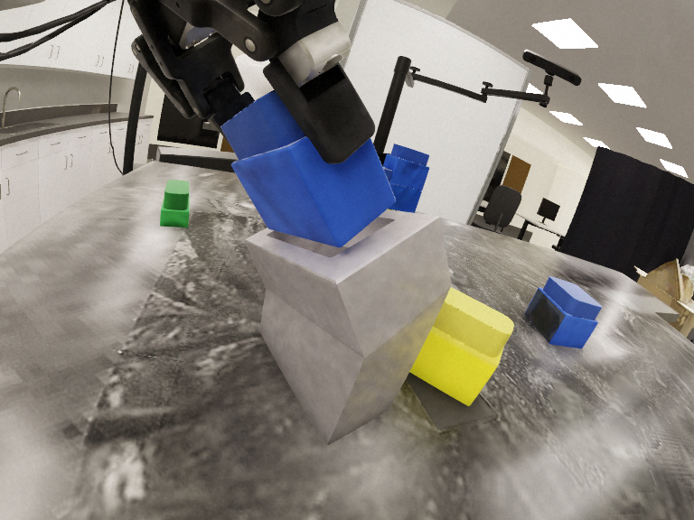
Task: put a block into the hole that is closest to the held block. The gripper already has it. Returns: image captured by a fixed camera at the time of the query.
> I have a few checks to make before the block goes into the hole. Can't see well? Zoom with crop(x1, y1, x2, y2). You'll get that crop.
crop(240, 30, 500, 290)
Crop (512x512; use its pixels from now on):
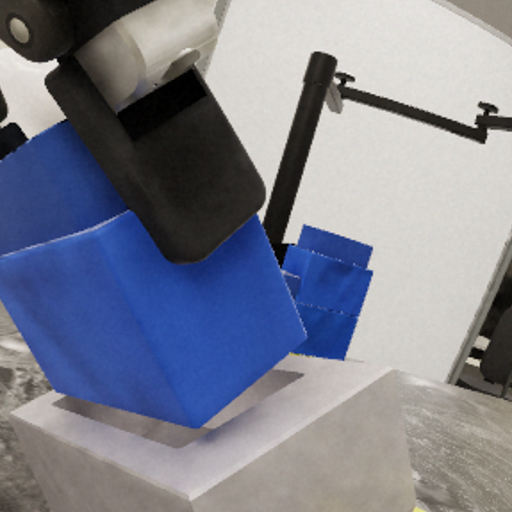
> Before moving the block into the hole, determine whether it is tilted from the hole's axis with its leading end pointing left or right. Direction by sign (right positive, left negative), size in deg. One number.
8
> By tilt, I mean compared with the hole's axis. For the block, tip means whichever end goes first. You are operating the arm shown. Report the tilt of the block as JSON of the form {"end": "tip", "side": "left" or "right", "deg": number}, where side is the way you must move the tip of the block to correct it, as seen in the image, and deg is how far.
{"end": "tip", "side": "left", "deg": 8}
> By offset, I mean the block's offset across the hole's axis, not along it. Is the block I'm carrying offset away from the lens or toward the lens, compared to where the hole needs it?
It's offset toward the lens.
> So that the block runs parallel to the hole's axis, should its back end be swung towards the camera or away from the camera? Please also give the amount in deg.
5 degrees away
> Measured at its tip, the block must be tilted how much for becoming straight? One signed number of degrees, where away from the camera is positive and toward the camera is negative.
-5°
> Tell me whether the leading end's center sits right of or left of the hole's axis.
Right
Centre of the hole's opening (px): [160, 390]
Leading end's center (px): [164, 367]
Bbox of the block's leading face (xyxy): [53, 327, 310, 431]
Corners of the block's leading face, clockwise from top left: [53, 392], [143, 327], [310, 336], [197, 431]
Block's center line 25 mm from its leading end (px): [113, 268]
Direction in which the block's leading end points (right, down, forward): [0.40, 0.77, 0.49]
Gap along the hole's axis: 7 mm
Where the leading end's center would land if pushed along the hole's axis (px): [173, 393]
